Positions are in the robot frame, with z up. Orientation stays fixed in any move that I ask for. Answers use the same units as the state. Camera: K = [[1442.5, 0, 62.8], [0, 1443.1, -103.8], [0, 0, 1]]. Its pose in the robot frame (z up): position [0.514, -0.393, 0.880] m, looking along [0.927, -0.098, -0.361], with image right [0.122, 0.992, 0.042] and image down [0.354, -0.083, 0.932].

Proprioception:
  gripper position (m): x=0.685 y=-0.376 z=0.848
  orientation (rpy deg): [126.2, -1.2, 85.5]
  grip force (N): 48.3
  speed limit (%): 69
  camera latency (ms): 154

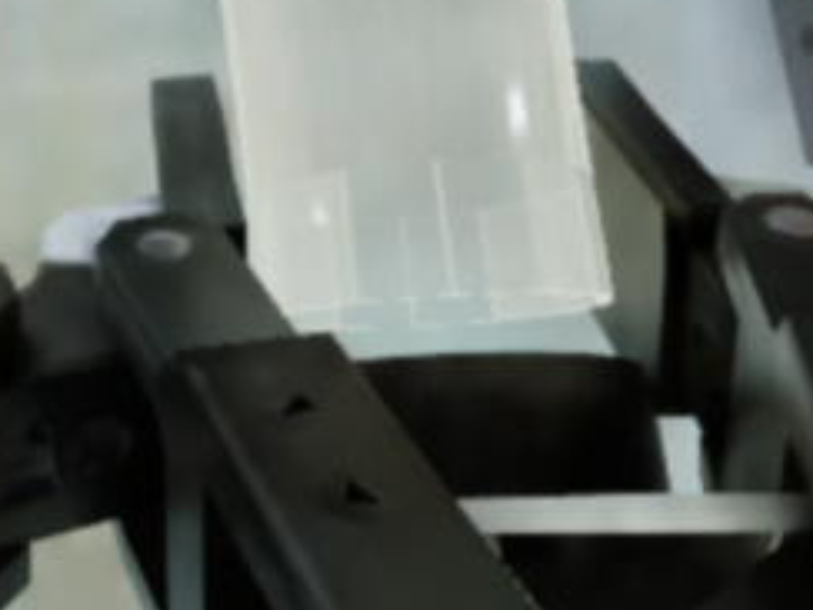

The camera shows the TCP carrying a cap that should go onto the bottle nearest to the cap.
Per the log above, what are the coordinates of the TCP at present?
x=0.685 y=-0.376 z=0.848

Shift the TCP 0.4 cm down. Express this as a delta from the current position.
x=0.000 y=0.000 z=-0.004

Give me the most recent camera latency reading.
154 ms
